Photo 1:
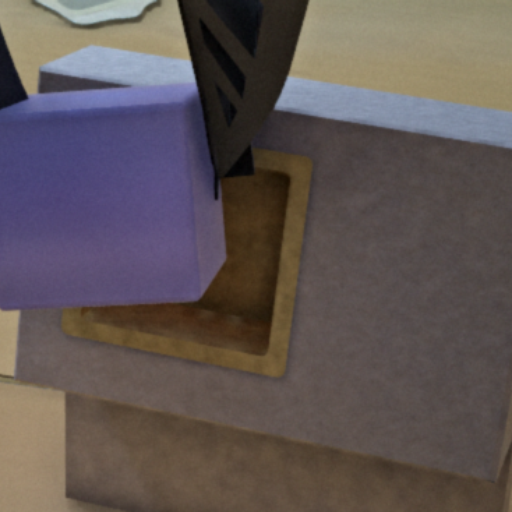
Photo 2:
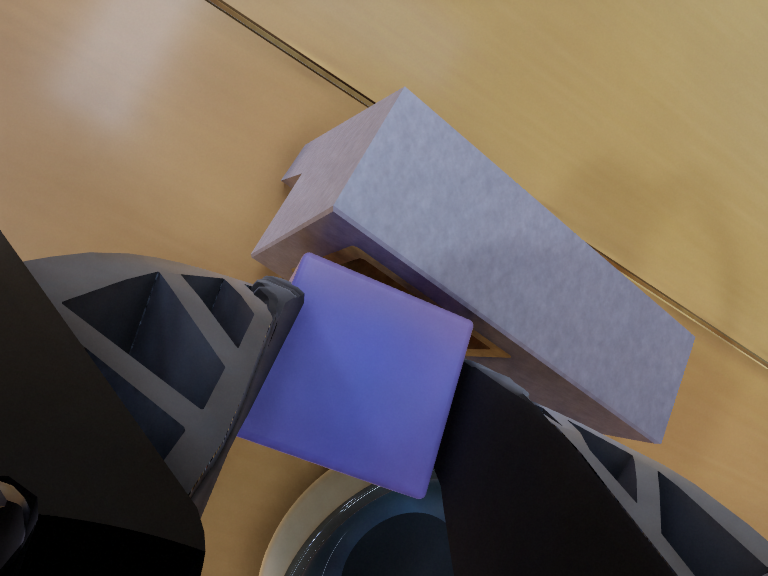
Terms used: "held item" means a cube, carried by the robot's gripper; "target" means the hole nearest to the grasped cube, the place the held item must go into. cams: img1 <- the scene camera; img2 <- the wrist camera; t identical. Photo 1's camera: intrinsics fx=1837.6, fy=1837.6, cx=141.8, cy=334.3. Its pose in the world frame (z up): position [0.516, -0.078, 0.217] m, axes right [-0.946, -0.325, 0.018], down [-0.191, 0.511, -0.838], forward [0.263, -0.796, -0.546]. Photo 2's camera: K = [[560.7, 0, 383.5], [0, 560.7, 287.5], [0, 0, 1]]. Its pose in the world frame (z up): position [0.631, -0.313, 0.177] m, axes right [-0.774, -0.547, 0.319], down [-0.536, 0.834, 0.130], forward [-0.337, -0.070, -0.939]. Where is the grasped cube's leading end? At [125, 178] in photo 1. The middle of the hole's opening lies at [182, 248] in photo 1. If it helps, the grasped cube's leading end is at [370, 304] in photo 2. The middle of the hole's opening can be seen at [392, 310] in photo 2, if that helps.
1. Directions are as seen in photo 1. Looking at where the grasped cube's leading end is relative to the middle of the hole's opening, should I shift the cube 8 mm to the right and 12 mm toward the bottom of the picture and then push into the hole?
Not yet. Tilt the cube's rear end 8° to the left and 3° toward the bottom of the picture, pivoting on its leading end. Twist it 12° clockwise, as seen from its rear end. Then make that move, and push it straight in.
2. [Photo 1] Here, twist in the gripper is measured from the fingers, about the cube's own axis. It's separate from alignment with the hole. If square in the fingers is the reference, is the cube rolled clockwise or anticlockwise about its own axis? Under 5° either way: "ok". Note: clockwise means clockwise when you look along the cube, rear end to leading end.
ok
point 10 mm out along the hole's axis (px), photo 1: [163, 264]
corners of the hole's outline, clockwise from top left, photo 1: [96, 139], [291, 173], [267, 357], [80, 319]
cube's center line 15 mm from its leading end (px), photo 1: [107, 193]
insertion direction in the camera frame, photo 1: [0.31, -0.28, 0.91]
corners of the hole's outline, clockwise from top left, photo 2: [305, 275], [361, 257], [492, 349], [414, 347]
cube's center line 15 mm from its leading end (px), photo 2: [342, 383]
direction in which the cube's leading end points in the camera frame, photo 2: [0.31, -0.89, 0.32]
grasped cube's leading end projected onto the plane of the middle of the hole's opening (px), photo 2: [382, 281]
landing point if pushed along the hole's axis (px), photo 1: [135, 171]
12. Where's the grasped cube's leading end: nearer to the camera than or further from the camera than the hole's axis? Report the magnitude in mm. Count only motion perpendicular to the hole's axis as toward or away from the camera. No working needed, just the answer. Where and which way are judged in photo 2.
nearer, 14 mm
